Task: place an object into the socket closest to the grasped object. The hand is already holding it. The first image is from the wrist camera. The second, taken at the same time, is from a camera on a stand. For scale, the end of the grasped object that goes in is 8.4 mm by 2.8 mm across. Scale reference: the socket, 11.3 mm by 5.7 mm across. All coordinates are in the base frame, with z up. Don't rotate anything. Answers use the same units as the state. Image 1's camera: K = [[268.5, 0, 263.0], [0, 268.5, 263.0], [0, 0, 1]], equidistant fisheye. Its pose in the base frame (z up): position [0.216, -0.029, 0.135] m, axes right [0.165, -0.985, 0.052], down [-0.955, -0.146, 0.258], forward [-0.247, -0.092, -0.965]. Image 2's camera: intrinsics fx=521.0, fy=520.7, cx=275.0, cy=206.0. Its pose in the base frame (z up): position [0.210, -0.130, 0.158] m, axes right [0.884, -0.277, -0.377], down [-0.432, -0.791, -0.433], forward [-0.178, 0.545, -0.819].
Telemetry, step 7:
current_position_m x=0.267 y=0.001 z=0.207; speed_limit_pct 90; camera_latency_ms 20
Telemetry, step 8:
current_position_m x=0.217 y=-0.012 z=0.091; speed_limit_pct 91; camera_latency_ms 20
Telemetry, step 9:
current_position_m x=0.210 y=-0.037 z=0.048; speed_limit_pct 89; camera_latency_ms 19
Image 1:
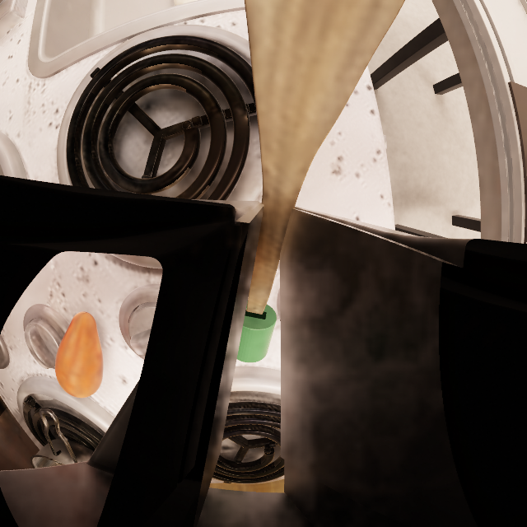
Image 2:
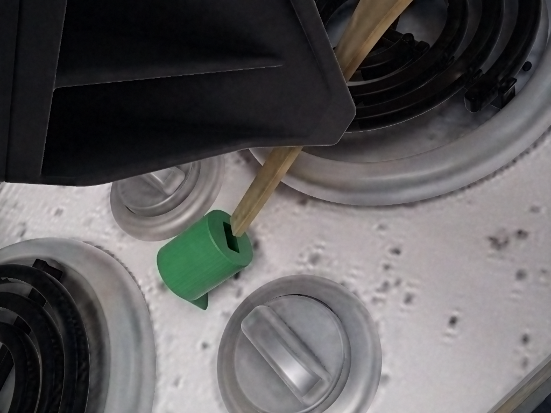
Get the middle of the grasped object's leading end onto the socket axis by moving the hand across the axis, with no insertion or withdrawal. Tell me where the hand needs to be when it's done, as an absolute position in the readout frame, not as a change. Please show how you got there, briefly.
Now at x=0.210 y=-0.037 z=0.048
Move by x=0.001 y=0.000 z=-0.002
x: 0.210 + 0.001 = 0.211
y: -0.037 + 0.000 = -0.037
z: 0.048 - 0.002 = 0.046
=> x=0.211 y=-0.037 z=0.046
